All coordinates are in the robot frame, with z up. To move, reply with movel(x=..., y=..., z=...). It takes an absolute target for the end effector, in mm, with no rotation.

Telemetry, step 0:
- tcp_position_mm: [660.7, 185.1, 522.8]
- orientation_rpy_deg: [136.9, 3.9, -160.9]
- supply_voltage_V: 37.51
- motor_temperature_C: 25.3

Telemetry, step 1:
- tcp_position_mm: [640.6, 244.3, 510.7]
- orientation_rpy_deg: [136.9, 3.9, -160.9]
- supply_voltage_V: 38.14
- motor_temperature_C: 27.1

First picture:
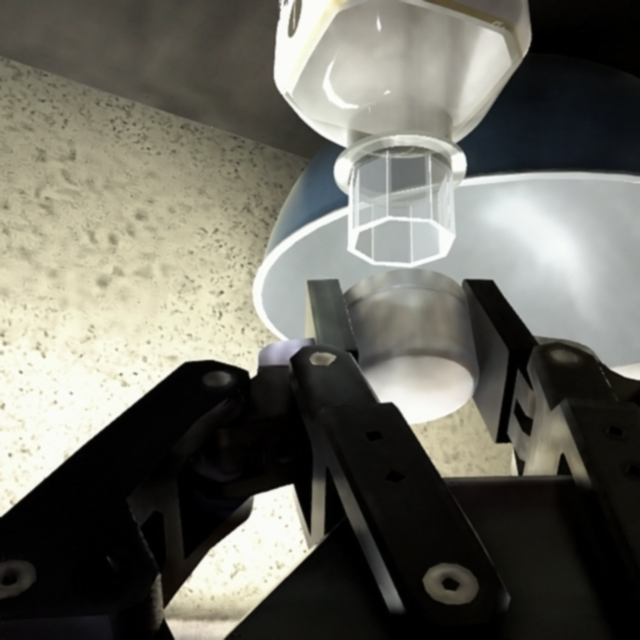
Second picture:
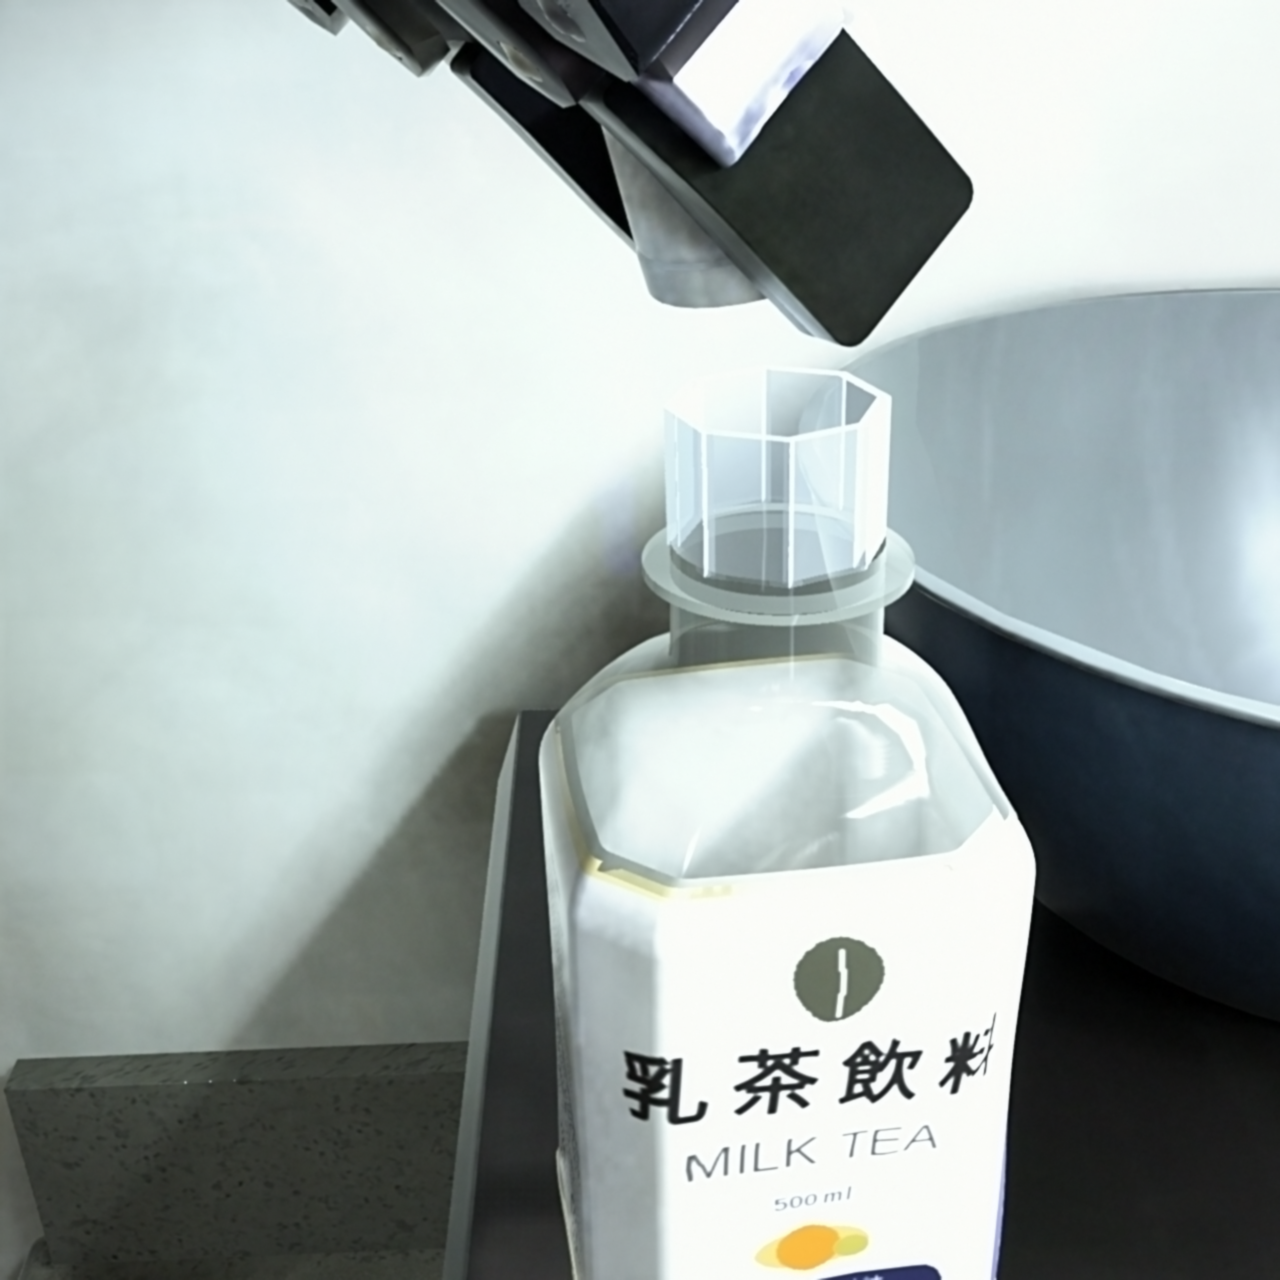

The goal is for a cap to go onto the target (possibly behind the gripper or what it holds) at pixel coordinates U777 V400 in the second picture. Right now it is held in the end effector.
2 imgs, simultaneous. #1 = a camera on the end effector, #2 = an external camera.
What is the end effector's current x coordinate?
640.6 mm
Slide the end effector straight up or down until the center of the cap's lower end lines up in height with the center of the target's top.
movel(x=640.6, y=244.3, z=492.5)
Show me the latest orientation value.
[136.9, 3.9, -160.9]
